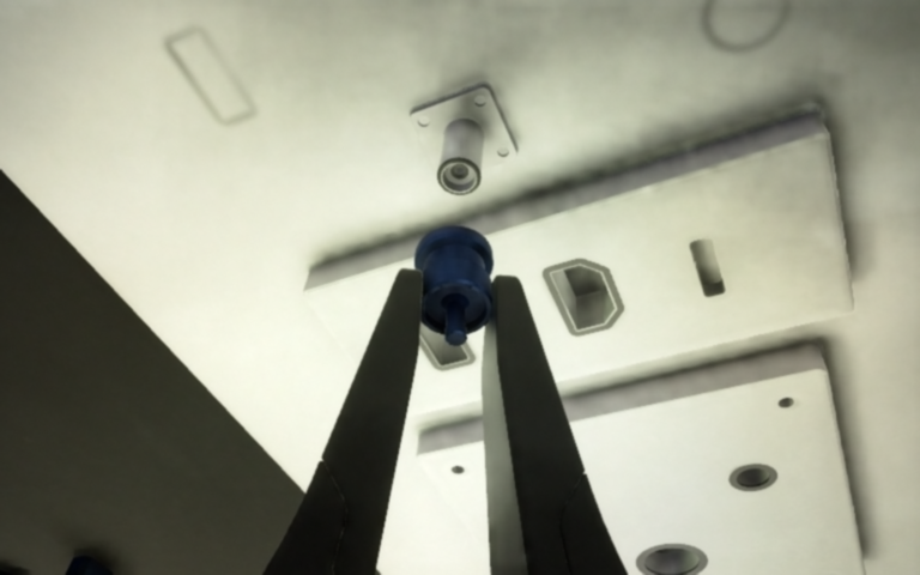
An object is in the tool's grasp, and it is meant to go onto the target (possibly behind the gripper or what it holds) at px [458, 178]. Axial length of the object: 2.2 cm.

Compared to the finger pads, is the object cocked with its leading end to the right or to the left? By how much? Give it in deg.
0 deg
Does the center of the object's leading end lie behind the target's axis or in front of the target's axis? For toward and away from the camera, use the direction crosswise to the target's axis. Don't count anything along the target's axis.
Behind
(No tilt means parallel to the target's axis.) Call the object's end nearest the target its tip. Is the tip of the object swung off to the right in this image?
No.
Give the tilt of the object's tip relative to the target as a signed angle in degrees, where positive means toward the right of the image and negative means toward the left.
-5°
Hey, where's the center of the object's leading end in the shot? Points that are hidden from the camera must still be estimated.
(453,255)
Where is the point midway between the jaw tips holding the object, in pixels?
(448,279)
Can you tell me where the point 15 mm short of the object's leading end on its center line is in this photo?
(455,311)
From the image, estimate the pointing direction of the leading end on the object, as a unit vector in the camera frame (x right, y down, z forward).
[-0.02, -0.66, 0.75]
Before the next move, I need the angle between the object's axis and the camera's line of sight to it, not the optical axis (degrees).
39 deg
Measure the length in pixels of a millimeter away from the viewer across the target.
4.5
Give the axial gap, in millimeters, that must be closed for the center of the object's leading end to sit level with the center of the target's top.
13 mm
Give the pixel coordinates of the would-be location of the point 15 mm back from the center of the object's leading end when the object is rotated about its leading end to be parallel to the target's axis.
(447,310)
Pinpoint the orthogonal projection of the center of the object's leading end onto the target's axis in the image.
(454,217)
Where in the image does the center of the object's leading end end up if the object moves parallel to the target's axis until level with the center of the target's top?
(458,215)
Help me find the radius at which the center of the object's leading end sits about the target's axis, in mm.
9 mm
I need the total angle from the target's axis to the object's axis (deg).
5 deg
